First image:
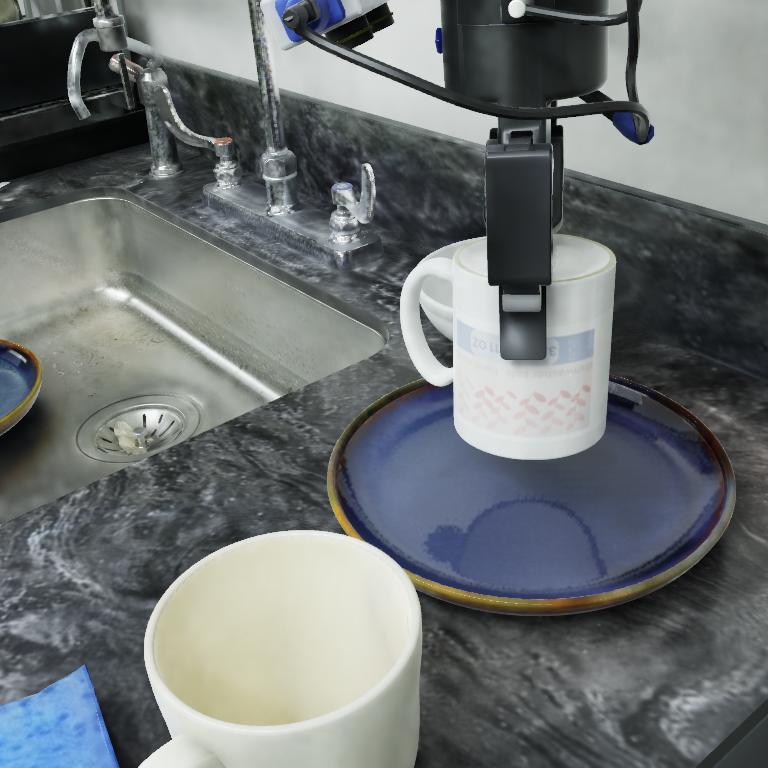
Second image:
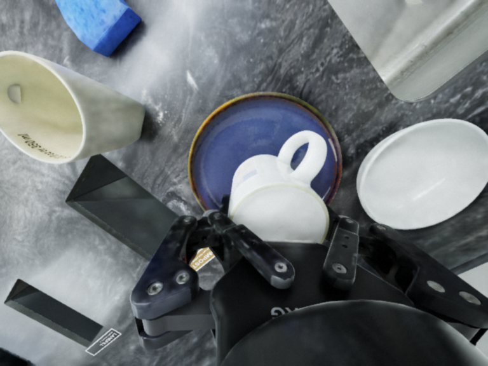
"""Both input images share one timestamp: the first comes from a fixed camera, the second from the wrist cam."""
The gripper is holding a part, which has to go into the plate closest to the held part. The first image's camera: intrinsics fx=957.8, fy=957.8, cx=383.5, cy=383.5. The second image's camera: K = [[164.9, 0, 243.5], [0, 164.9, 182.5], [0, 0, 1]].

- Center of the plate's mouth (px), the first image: (525, 461)
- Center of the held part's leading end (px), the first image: (528, 423)
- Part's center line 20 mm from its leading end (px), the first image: (529, 390)
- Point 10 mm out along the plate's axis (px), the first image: (525, 447)
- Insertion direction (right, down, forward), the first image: [0.07, 0.85, 0.52]
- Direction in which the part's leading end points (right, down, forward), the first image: [0.04, 0.90, 0.43]
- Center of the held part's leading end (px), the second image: (263, 184)
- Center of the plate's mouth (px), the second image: (261, 177)
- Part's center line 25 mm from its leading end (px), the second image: (265, 192)
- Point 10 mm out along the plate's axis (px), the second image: (261, 179)
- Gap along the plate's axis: 25 mm
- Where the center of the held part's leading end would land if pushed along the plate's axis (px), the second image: (262, 178)
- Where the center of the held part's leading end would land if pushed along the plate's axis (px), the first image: (528, 460)
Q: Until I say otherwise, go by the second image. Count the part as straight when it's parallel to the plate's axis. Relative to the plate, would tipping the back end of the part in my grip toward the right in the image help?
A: No
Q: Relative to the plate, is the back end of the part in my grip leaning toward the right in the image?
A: Yes
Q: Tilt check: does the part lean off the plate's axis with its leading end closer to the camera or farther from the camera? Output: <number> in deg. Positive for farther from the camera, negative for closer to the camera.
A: -1
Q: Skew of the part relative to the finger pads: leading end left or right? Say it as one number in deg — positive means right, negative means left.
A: -1
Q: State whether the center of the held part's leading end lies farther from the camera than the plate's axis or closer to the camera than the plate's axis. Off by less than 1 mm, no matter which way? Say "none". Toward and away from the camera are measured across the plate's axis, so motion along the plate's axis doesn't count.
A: Farther
